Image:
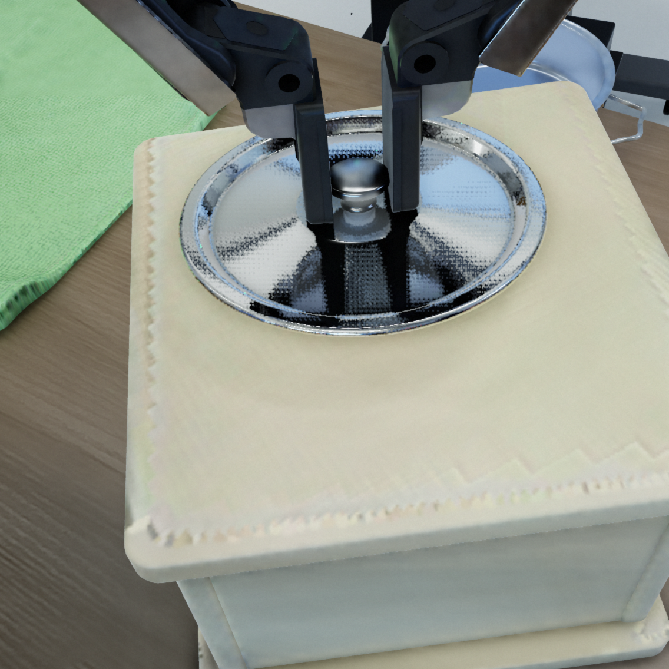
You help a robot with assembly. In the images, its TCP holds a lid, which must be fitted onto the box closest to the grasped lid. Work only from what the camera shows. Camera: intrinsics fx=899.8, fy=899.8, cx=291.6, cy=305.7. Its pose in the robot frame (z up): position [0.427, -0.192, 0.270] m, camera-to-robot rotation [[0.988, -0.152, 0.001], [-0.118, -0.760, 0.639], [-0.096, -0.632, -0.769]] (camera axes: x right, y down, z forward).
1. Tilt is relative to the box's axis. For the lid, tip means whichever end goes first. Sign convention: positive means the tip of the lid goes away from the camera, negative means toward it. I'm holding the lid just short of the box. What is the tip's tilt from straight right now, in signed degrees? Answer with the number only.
-8
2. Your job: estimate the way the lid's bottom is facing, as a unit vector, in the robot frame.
[-0.01, -0.14, -0.99]
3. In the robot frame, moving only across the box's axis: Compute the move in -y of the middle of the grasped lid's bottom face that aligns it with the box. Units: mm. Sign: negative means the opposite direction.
12.9
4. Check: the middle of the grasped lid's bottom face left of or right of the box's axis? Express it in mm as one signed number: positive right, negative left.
-9.0
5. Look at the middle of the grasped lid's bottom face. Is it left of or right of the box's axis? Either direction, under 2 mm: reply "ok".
Left
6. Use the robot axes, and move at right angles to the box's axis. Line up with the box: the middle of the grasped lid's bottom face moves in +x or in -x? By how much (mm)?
7.1 mm +x
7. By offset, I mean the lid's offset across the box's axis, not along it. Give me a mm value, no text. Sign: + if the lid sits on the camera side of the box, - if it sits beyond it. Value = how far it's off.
-11.7
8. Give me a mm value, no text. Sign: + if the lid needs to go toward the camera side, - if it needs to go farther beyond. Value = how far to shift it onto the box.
11.7
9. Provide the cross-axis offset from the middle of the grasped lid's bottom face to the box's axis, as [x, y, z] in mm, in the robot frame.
[7.1, -12.9, 0.0]
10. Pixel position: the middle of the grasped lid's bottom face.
(359, 215)
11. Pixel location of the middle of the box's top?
(394, 277)
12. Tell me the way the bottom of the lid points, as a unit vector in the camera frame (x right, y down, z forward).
[0.10, 0.73, 0.67]
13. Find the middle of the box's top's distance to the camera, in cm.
25.0 cm
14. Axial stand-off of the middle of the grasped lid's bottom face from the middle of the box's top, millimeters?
12.9 mm
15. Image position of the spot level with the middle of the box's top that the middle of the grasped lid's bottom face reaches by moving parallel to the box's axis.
(361, 247)
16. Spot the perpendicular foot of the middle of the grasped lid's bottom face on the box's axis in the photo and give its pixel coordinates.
(393, 245)
